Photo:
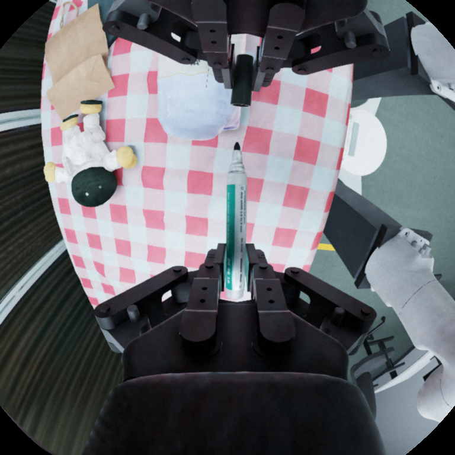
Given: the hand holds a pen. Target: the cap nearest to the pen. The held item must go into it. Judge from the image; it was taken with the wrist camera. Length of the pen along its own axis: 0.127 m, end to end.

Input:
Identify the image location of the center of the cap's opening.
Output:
[240, 105]
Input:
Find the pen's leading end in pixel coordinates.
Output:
[237, 142]
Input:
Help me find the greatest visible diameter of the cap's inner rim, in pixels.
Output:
16 px
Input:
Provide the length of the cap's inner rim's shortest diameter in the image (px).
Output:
2 px
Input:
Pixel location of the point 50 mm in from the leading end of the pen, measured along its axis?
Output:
[236, 203]
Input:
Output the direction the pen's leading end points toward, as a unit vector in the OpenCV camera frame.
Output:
[0.01, -0.99, -0.10]
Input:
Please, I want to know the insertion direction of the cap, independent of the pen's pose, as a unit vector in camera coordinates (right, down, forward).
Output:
[0.08, -0.88, -0.48]
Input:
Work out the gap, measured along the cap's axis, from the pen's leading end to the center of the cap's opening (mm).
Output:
30.7 mm
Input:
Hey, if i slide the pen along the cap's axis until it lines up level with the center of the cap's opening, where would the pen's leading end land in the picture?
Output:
[240, 105]
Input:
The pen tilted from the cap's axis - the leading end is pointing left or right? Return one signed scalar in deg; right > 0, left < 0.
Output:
-4.7
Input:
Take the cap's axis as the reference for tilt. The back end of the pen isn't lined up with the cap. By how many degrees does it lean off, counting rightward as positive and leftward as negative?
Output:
+4.7°
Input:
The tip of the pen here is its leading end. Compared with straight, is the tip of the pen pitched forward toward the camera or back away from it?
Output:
The tip is pitched back away from the camera.
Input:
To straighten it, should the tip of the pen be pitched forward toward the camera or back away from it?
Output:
The tip should be pitched forward toward the camera.
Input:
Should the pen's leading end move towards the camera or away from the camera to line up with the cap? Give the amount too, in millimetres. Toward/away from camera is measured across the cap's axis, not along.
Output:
Can't tell exactly from this view: probably between 12.0 mm towards and 17.0 mm away. A closer look or another angle would help.
